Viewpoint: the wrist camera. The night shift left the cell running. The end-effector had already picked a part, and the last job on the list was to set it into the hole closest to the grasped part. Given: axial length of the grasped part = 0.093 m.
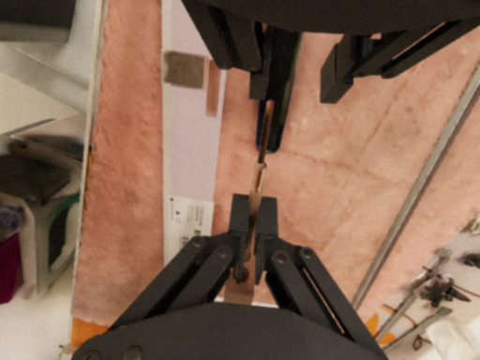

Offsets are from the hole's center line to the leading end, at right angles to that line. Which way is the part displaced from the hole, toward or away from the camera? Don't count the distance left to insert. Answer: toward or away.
toward

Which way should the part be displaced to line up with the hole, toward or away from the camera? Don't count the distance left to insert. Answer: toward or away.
away
